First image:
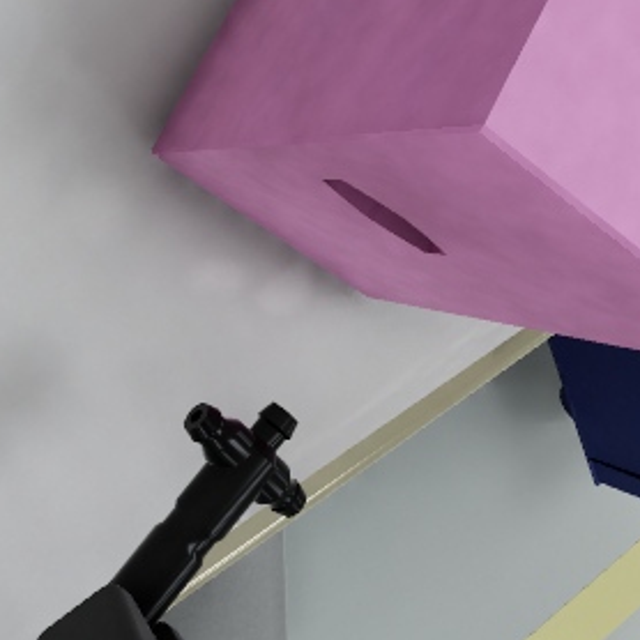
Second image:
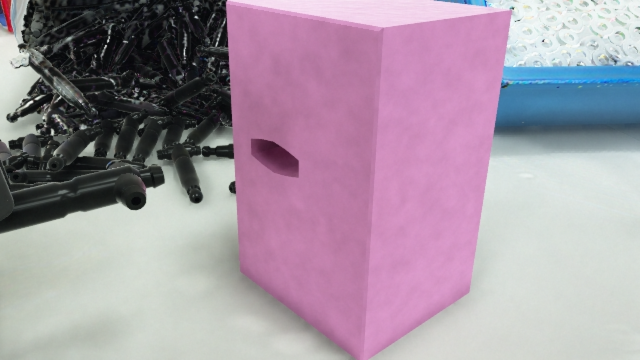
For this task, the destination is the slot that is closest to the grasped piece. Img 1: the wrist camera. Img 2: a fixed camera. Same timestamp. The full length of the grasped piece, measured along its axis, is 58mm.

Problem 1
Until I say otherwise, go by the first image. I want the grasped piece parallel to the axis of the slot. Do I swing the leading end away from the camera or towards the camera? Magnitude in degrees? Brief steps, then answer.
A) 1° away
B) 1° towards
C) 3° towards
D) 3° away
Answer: If it were straight, the grasped piece would be seen about 87° from end-on
It's seen about 84° from end-on
Its tail end leans 87 - 84 = 3° towards the camera, so its leading end points away from the camera
=> C
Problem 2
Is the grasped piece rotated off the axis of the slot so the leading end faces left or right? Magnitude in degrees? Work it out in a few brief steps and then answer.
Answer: Leading end at [285, 412]
30 mm back along its center line: [148, 583]
If it were straight, that would be at [184, 607]
The difference has a component of 43.4 px left
At about 7.51 px/mm, that's 43.4 / 7.51 = 5.8 mm
Its tail end leans asin(5.8 / 30) = 11° that way, so its leading end points right
=> Right, 11°
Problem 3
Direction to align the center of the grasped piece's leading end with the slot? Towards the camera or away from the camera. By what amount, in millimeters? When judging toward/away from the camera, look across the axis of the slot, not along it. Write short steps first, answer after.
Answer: The first image: leading end at [285, 412], slot at [384, 217]
The second image: leading end at [161, 174], slot at [273, 157]
Let g be the gap along the axis, d the offset away from the first image's camera, and s the offset to the right in the first image
s ≈ 0.1 mm
In the first image it looks 30.5 mm out along the axis: 0.96 g + 0.27 d = 30.5
In the second image it looks -3.7 mm across the axis (down is positive): 0.99 d - 0.12 s = -3.7
Solving: g = 32.8 mm, d = -3.7 mm
=> Away, 3.7 mm
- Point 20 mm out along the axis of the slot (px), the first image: [324, 335]
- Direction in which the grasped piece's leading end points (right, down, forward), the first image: [0.65, -0.75, 0.14]
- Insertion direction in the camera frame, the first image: [0.48, -0.87, 0.13]
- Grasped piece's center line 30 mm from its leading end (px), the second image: [27, 207]
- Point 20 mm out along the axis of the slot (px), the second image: [212, 175]
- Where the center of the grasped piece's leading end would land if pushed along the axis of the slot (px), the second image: [269, 144]
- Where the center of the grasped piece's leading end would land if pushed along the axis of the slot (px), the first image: [388, 211]
